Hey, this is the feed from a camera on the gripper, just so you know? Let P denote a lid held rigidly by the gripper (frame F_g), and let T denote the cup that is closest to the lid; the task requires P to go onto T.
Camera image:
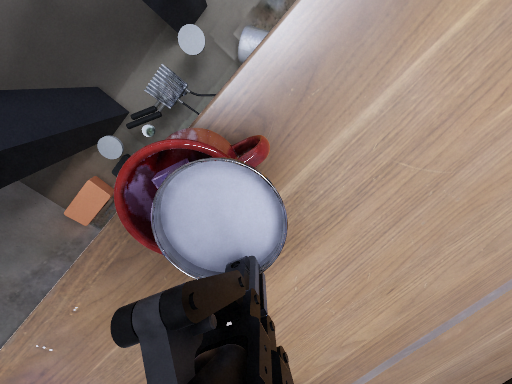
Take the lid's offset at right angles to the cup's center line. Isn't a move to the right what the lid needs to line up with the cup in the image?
No

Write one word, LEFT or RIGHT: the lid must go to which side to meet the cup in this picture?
LEFT

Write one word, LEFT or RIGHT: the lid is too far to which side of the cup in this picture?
RIGHT

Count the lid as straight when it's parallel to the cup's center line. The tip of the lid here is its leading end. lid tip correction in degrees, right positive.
-9

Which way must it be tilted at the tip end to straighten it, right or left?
left

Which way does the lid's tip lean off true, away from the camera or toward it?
Away
